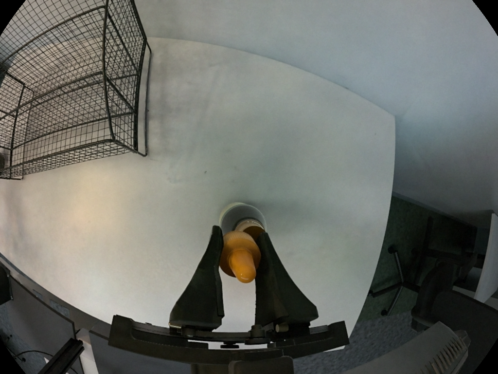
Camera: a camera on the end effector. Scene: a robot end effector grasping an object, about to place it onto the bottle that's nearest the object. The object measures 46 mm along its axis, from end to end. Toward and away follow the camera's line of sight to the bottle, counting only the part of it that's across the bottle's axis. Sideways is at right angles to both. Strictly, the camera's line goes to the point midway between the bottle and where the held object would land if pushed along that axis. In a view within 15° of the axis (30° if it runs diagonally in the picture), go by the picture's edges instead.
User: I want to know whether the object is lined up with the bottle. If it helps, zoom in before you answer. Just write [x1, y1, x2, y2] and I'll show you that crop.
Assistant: [180, 210, 290, 320]
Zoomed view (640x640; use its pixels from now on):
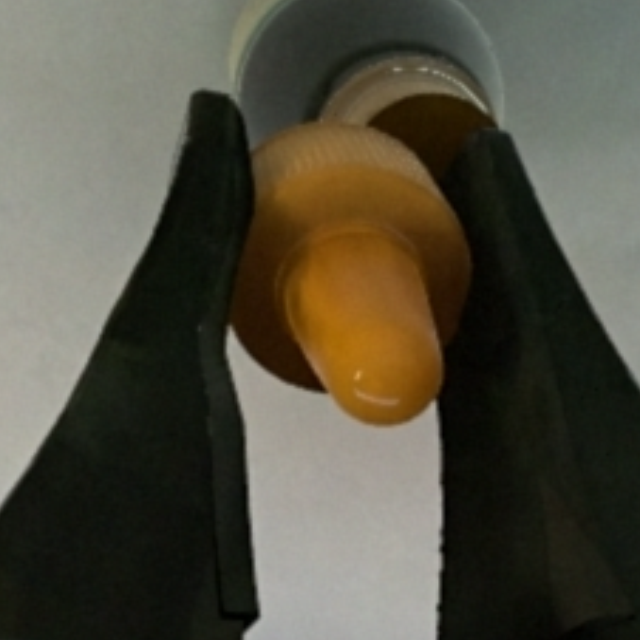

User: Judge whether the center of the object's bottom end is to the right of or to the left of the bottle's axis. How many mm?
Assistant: left, 16.5 mm

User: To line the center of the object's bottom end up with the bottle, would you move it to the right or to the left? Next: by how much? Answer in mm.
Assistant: right, 16.5 mm

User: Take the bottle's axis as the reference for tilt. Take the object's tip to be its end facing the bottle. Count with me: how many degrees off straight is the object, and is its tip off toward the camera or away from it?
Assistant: 5 degrees, toward the camera.

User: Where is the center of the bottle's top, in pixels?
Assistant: (430, 174)

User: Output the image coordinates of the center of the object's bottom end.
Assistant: (327, 231)

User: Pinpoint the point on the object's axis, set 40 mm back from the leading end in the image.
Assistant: (382, 366)

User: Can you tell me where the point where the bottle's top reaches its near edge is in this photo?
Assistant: (388, 103)

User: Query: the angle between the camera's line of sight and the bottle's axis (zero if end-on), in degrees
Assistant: 16 degrees

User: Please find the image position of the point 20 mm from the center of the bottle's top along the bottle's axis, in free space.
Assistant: (457, 206)

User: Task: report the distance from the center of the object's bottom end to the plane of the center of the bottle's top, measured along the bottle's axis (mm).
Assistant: 19.4 mm
